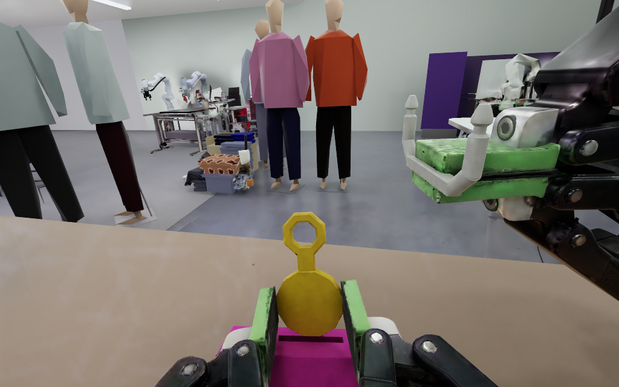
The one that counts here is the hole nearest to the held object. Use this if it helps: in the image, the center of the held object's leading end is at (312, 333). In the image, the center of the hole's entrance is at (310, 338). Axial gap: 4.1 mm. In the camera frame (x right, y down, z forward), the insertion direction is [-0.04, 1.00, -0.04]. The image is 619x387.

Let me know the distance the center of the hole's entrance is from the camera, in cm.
17.5 cm

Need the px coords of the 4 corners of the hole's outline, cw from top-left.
(278, 335), (342, 336), (344, 342), (277, 341)

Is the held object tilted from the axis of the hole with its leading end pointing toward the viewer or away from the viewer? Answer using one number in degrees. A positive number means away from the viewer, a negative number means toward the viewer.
6

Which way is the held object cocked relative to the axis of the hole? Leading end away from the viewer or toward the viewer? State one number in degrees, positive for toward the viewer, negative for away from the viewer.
-6

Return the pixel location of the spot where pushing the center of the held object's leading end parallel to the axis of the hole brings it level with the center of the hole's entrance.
(312, 341)

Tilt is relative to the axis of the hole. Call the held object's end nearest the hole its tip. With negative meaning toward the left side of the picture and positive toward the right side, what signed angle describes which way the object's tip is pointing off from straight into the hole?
+7°

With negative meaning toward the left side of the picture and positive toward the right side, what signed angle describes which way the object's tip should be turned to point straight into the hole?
-7°

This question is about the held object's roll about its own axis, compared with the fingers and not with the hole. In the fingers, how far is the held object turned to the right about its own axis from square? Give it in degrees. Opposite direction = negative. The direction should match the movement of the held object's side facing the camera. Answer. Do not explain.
-10

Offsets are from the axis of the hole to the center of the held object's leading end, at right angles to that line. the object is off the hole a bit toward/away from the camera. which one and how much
toward, 2 mm

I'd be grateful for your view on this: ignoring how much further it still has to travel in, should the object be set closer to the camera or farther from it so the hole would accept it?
farther

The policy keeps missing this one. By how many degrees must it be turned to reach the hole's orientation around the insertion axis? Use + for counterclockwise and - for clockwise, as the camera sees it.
11°

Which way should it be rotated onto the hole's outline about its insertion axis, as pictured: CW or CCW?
CCW

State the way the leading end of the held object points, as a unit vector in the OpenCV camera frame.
[0.08, 0.99, 0.06]
